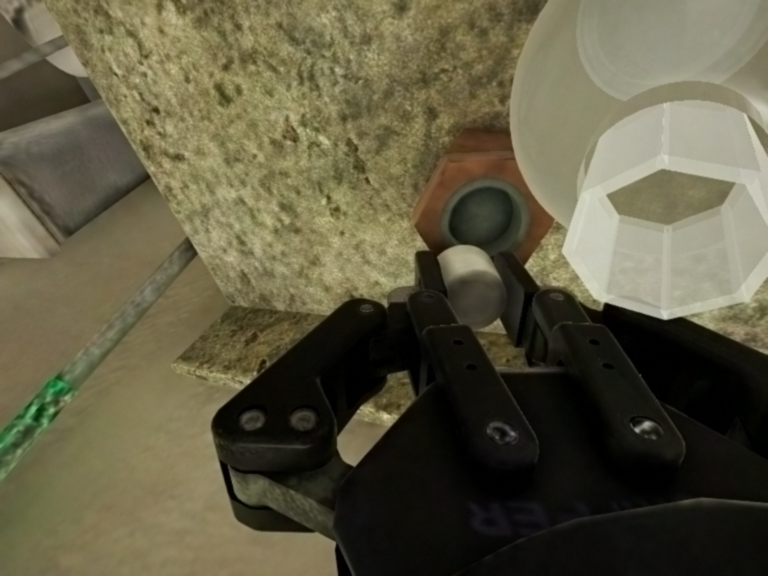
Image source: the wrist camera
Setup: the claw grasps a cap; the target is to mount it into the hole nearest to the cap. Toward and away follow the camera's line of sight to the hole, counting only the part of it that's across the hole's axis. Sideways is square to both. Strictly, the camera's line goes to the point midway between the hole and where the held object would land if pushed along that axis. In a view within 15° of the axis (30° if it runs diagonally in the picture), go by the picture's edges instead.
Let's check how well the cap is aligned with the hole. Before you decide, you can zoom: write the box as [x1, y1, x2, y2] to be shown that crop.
[320, 140, 580, 400]
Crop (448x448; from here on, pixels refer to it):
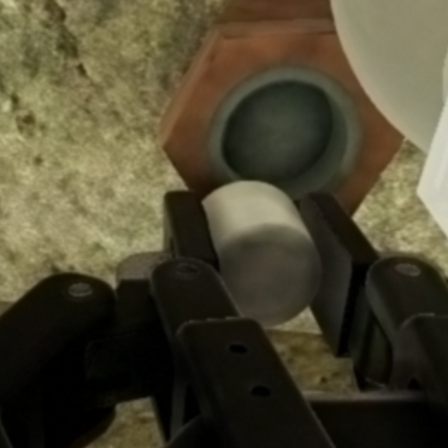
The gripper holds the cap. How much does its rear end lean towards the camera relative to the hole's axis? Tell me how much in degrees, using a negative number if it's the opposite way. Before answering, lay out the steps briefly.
If it were straight, the cap would be seen about 23° from end-on
It's seen about 27° from end-on
Its rear end leans 27 - 23 = 4° further from the camera, so its leading end points nearer to the camera
So: -4
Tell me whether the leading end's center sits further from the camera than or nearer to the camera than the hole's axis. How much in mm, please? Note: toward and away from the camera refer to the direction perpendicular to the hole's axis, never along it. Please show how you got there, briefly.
Leading end at [244, 232], hole at [284, 143]
Gap along the axis ≈ 9.0 mm
Pushed straight in, it lands at [239, 218]
Its miss has a component of 47.9 px further from the camera
Scale that way ≈ 3.85 px/mm
Offset = 47.9 / 3.85 = 12.4 mm
So: further, 12.4 mm
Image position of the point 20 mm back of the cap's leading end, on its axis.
[258, 272]
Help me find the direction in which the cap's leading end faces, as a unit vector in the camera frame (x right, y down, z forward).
[0.01, -0.46, 0.89]
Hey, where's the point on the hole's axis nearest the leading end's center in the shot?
[291, 153]
